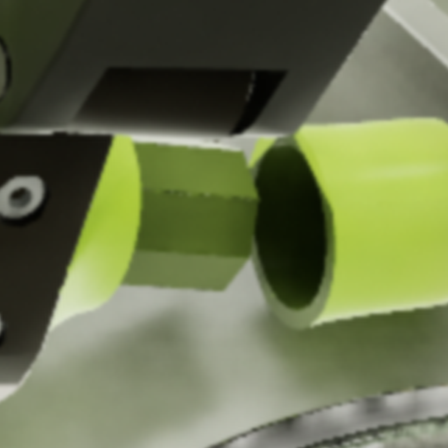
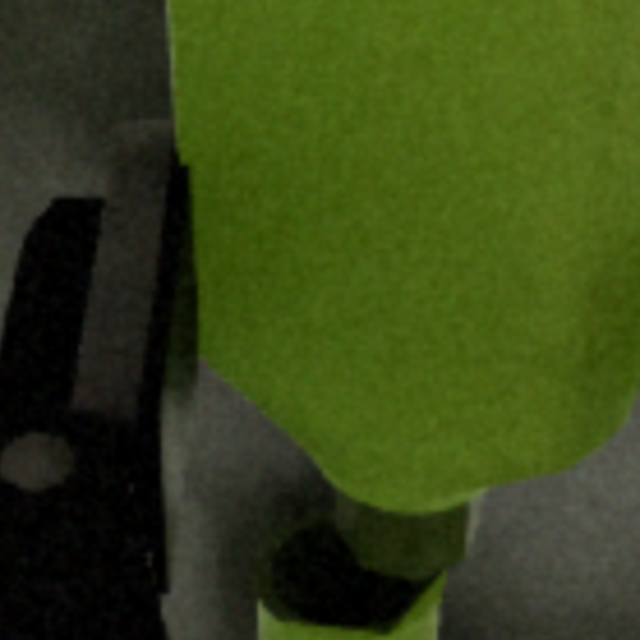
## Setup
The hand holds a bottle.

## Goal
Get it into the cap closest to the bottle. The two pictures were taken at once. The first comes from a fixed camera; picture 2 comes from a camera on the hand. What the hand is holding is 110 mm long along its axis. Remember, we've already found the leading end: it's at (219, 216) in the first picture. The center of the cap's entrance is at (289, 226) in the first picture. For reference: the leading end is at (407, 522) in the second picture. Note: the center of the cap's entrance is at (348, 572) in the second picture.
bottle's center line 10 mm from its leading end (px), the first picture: (128, 209)
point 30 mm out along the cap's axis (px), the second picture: (347, 334)
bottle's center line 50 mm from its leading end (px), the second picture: (423, 163)
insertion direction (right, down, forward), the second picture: [0.00, 0.81, 0.59]
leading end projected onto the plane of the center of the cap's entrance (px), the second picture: (407, 553)
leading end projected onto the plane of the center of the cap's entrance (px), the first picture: (259, 212)

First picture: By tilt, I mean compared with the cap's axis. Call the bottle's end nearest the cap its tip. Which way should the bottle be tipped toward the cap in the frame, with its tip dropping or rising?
rising

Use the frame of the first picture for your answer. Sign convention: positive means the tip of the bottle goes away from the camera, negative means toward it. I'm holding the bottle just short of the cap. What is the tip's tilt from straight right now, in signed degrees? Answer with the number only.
7

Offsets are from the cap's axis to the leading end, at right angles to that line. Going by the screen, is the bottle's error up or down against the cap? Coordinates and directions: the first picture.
The error is up on the screen.

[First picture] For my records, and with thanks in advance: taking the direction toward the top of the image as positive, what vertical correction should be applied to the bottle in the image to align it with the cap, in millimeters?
-1.6 mm

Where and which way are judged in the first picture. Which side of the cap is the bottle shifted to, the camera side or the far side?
The far side, 6.3 mm.

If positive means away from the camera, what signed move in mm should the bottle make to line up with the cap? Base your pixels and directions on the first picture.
-6.3 mm
